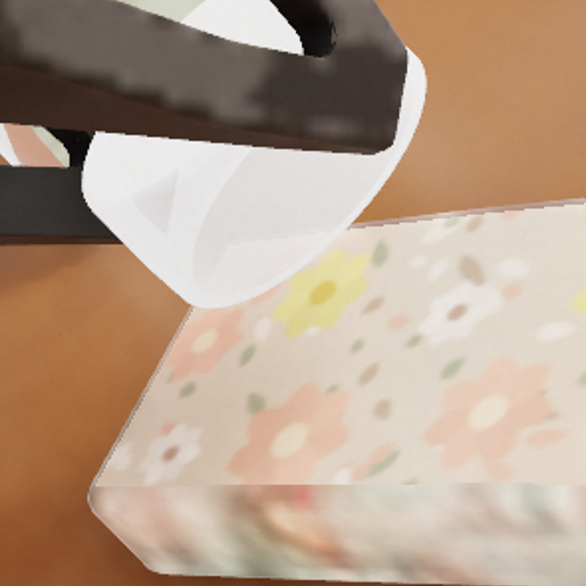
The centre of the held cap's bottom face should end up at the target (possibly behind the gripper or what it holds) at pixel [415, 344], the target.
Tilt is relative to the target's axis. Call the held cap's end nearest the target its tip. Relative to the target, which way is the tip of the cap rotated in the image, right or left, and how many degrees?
Right, 7 degrees

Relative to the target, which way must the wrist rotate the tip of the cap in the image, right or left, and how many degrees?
Left, 7 degrees

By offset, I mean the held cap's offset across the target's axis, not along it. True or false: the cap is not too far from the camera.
False

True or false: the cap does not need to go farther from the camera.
True

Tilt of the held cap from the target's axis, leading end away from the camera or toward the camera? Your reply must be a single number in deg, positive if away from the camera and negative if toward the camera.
-6

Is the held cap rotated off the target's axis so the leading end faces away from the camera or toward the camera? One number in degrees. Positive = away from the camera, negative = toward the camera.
-6
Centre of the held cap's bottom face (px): (298, 179)
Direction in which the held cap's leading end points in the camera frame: [0.74, 0.57, 0.36]
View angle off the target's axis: 55 deg
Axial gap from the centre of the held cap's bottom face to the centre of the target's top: 32.0 mm
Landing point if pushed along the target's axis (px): (423, 331)
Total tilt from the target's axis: 9 deg
